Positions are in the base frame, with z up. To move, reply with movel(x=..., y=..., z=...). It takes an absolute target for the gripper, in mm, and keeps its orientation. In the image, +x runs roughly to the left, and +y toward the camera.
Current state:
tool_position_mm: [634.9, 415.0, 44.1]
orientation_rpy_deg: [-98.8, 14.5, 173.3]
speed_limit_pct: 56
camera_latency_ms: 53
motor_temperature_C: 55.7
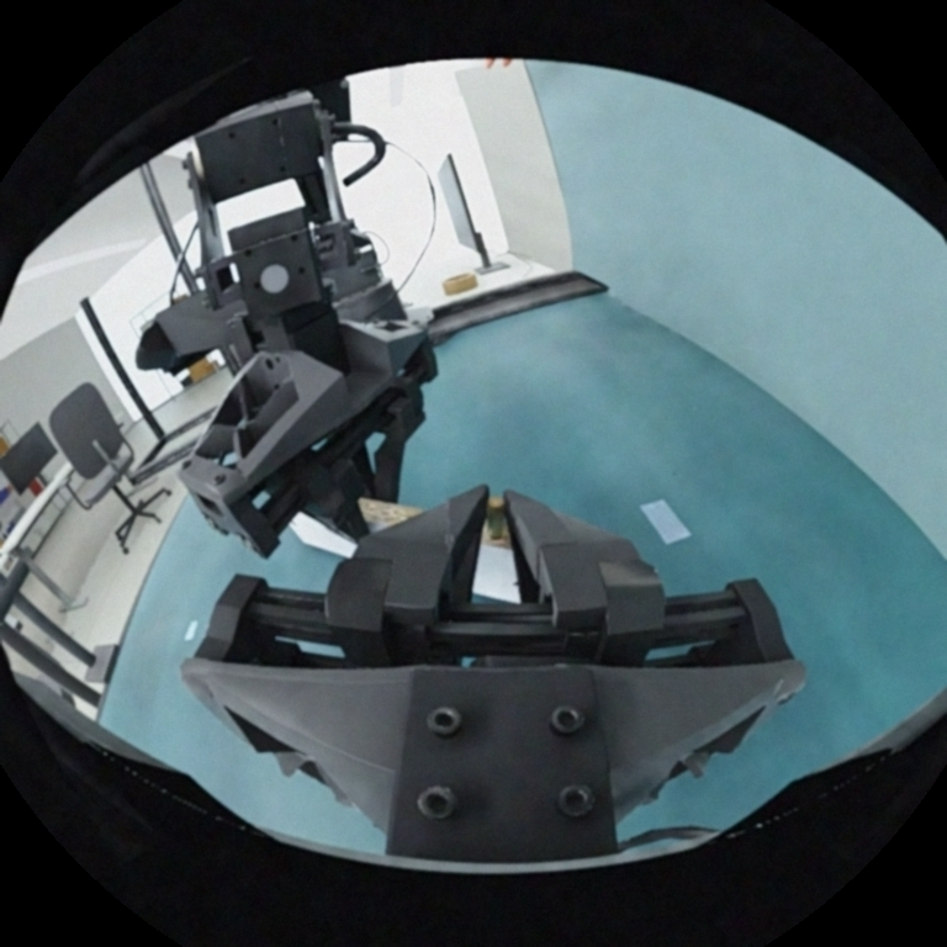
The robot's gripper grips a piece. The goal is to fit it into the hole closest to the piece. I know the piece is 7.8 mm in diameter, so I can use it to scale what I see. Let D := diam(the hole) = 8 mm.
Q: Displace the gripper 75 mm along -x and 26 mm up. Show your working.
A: Now at [634.9, 415.0, 44.1]
Move by [-75.0, 0.0, 26.0]
x: 634.9 - 75.0 = 559.9
y: 415.0 + 0.0 = 415.0
z: 44.1 + 26.0 = 70.1
=> movel(x=559.9, y=415.0, z=70.1)
